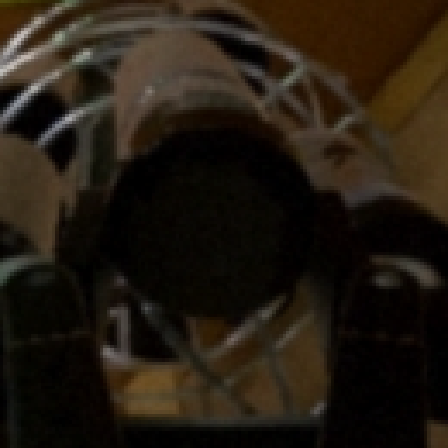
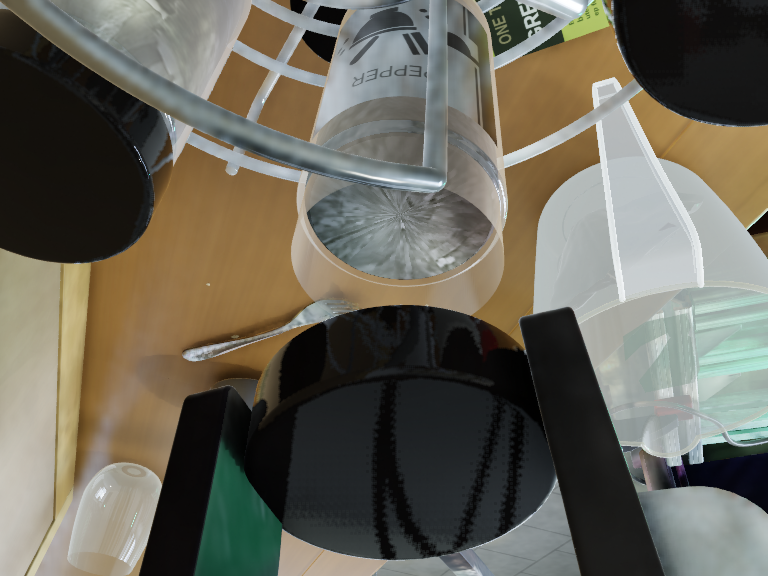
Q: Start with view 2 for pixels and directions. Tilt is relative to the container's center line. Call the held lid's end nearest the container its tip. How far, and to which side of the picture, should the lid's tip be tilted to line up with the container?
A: 5° to the right

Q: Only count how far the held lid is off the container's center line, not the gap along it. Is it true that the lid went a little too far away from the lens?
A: Yes

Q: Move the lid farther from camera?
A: No

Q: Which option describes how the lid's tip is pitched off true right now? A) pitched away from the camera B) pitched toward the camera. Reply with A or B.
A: A

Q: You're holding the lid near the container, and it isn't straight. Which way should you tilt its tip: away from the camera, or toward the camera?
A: toward

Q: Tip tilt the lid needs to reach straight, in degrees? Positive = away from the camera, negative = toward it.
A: -7°

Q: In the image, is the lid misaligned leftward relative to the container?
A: No

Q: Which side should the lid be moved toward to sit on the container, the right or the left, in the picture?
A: left
